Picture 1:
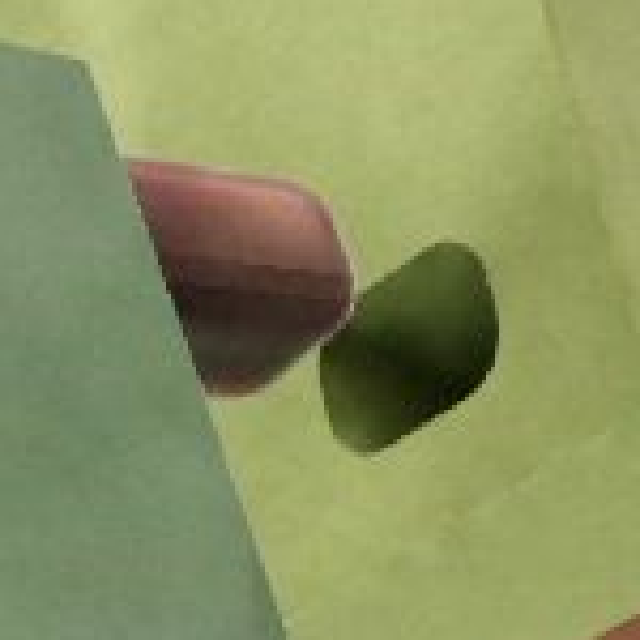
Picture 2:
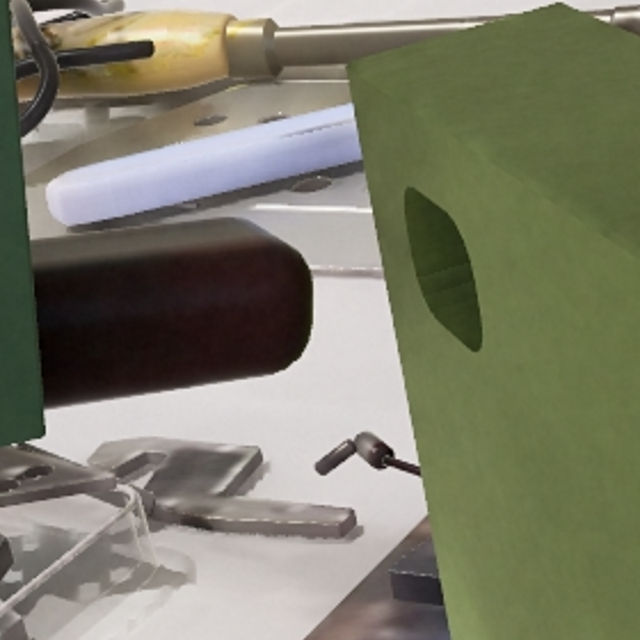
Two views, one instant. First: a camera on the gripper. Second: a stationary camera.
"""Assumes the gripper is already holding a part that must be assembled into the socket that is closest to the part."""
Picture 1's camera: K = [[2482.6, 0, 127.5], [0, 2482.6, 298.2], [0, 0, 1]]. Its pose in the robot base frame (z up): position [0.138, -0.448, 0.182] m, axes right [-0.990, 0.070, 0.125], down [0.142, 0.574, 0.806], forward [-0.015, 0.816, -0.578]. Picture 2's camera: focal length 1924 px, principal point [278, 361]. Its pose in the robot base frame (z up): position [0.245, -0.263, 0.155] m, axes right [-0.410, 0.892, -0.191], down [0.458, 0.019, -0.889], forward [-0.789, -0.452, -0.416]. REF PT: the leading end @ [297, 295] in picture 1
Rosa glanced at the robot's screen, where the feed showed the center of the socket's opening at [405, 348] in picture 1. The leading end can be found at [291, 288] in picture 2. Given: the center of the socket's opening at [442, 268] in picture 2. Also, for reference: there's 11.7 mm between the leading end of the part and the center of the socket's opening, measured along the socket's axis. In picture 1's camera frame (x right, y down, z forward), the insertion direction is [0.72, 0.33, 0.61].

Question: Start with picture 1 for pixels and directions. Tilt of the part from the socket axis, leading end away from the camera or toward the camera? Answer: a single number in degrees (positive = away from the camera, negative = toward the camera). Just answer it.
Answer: 5

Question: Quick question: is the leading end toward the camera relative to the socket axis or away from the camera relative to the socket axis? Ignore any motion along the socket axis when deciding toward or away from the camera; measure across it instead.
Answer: Toward

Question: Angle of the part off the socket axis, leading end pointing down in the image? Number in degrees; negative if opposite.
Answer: -14

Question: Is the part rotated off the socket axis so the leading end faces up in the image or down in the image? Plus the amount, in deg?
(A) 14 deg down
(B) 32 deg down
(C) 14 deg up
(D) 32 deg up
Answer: C
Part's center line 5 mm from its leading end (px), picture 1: [235, 288]
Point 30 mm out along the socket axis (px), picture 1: [47, 175]
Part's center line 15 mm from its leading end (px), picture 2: [106, 313]
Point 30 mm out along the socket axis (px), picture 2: [70, 384]
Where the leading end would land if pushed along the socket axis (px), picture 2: [432, 245]
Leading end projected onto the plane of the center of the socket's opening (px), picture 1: [427, 357]

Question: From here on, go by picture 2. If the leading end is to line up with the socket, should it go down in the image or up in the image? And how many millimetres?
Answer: Down, 2 mm
